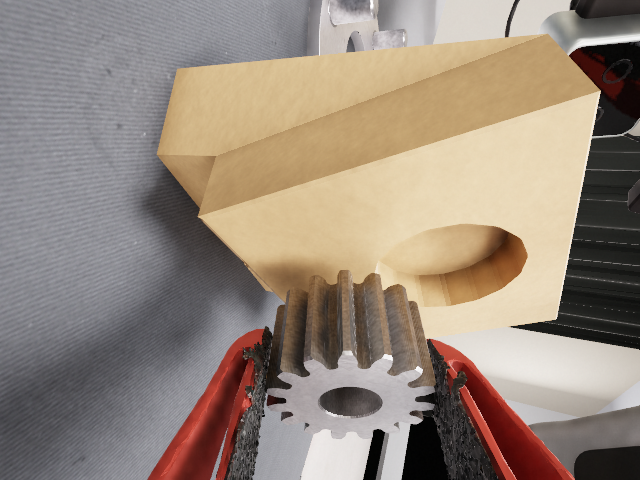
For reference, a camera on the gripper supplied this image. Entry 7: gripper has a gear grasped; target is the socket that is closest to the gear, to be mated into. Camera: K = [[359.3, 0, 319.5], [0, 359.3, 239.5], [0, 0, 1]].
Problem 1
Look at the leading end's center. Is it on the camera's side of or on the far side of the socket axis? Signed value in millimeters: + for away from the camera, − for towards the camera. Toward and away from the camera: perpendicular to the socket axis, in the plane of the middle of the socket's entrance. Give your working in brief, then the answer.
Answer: Leading end at [347, 319], socket at [447, 272]
Gap along the axis ≈ 12.0 mm
Pushed straight in, it lands at [345, 285]
Its miss has a component of 1.5 px away from the camera
Scale that way ≈ 1.73 px/mm
Offset = 1.5 / 1.73 = 0.9 mm
=> +0.9

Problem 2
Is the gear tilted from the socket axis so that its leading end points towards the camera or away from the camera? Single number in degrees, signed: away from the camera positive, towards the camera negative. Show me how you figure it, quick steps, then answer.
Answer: If it were straight, the gear would be seen about 64° from end-on
It's seen about 51° from end-on
Its back end leans 64 - 51 = 13° towards the camera, so its leading end points away from the camera
=> +13

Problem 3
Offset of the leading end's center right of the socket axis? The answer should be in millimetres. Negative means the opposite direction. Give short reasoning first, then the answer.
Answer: Leading end at [347, 319], socket at [447, 272]
Gap along the axis ≈ 12.0 mm
Pushed straight in, it lands at [345, 285]
Its miss has a component of 102.3 px left
Scale that way ≈ 3.29 px/mm
Offset = 102.3 / 3.29 = 31.1 mm
=> -31.1

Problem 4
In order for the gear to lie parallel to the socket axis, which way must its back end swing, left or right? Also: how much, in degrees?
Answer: Left, 2°

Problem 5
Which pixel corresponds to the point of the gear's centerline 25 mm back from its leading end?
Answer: [349, 401]

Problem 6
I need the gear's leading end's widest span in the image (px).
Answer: 141 px

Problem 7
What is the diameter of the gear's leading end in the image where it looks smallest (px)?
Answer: 91 px

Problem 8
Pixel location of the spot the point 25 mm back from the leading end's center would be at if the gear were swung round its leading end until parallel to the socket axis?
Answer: [350, 409]

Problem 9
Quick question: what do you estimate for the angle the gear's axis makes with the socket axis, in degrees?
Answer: 12°
